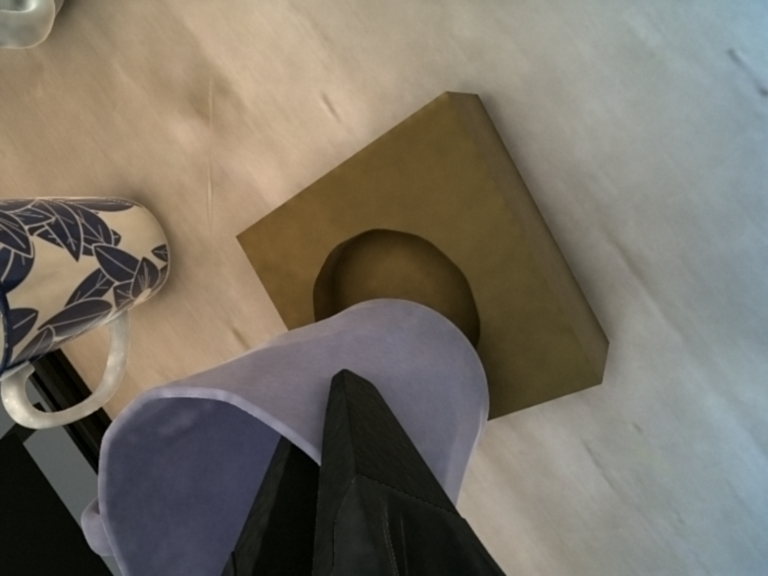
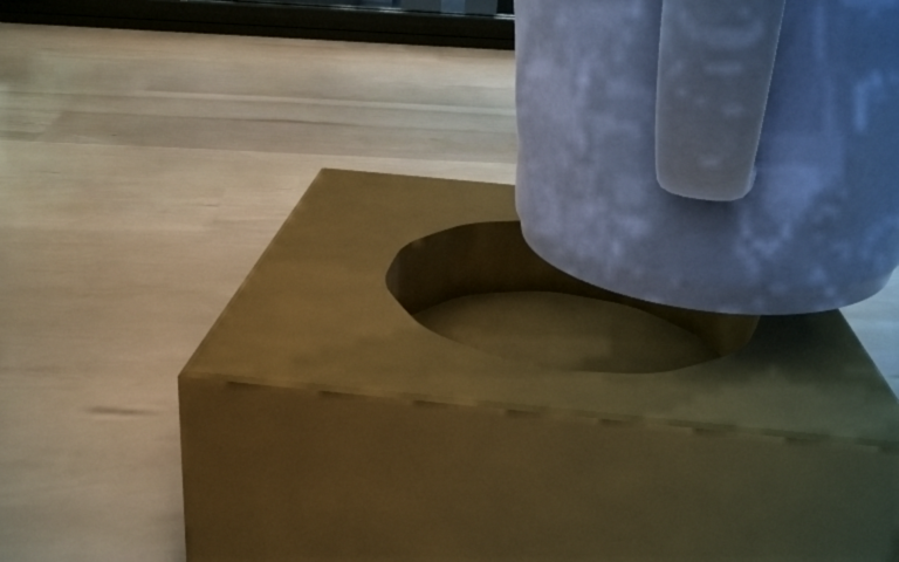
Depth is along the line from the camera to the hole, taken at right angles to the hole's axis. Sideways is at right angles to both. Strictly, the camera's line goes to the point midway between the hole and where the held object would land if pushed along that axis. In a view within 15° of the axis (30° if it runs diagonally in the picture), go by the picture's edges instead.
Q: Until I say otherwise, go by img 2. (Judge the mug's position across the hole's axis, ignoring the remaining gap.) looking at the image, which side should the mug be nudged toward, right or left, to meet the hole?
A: left
